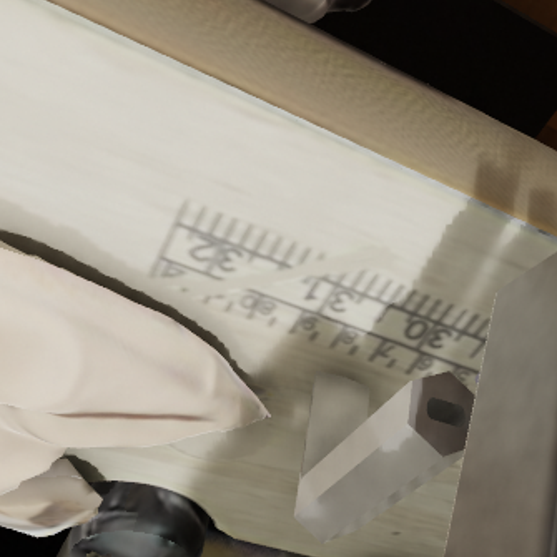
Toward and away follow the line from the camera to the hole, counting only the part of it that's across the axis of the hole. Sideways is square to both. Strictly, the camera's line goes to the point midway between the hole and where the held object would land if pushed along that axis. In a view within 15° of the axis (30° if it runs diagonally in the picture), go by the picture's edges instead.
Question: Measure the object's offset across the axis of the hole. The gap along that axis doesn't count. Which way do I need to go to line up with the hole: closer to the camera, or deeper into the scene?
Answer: Closer to the camera.

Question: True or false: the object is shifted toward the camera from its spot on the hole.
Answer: False
